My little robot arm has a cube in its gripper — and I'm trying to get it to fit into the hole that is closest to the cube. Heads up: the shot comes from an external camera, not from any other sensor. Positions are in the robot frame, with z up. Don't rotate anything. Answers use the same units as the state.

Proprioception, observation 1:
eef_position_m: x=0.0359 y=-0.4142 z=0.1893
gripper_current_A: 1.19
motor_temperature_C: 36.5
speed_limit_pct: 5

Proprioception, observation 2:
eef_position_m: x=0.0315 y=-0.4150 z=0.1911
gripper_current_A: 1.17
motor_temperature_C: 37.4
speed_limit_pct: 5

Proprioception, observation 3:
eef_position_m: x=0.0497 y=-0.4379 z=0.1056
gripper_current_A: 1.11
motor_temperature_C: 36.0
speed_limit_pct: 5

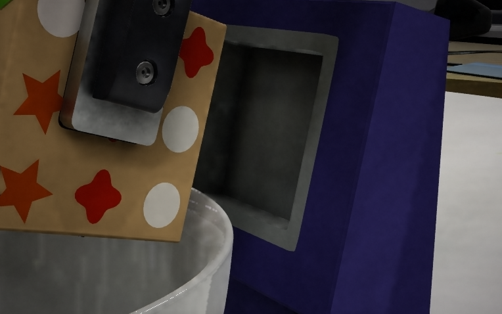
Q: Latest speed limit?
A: 5%

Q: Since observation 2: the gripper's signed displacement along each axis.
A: x=0.0182 y=-0.0229 z=-0.0855

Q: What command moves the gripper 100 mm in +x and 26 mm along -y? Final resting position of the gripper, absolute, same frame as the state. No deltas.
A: x=0.1497 y=-0.4639 z=0.1056
